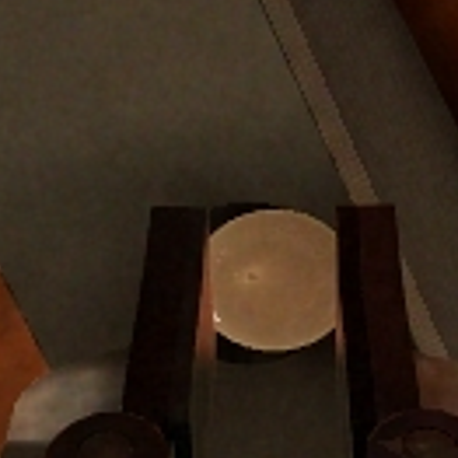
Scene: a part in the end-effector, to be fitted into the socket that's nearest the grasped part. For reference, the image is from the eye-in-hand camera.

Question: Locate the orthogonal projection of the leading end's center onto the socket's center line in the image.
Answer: (244, 297)

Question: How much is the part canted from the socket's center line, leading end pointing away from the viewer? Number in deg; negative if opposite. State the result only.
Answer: -20

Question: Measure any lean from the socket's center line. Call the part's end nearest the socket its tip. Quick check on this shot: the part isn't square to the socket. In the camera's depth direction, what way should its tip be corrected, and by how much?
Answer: Away from the camera, 20°

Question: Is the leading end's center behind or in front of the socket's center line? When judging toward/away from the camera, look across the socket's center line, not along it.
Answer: In front

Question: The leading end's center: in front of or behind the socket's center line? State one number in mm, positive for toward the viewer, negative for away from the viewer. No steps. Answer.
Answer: 6

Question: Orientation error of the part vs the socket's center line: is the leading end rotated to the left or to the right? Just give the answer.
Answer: Left

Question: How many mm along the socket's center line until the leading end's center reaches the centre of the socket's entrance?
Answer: 5 mm

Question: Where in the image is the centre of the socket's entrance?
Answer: (248, 284)

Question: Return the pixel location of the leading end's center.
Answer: (274, 261)

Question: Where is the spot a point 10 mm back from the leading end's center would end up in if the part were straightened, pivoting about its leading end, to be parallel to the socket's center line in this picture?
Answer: (268, 285)
